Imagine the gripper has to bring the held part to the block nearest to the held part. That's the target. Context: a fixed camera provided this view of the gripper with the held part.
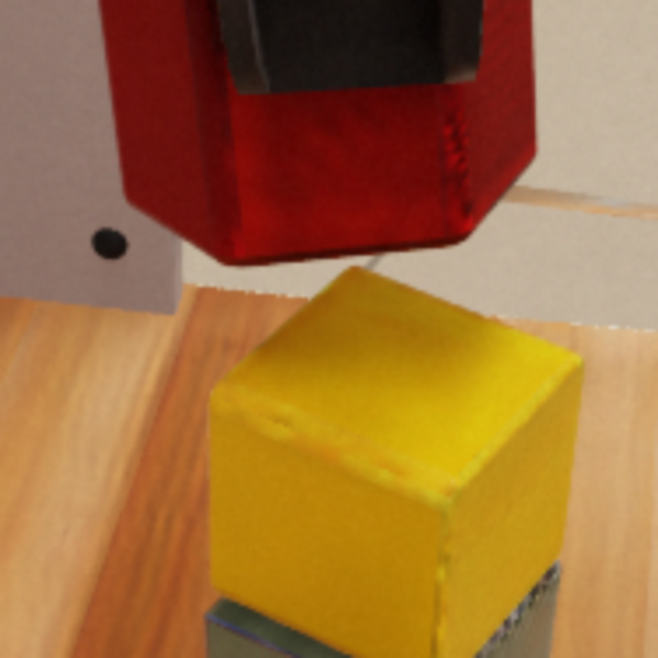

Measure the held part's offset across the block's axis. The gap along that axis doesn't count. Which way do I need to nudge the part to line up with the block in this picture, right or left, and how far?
Right, 8 mm
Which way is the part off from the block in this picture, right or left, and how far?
Left, 8 mm
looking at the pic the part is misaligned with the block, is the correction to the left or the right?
to the right
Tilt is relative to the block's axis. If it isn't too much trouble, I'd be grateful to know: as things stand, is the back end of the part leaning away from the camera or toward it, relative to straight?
Away
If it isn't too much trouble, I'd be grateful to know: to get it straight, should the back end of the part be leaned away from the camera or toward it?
Toward
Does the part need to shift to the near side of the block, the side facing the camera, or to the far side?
near
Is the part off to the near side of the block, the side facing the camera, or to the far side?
far
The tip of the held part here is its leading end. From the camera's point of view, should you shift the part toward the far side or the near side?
The near side
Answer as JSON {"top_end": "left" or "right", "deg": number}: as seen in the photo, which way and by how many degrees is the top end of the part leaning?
{"top_end": "left", "deg": 6}
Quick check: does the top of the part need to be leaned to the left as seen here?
No.
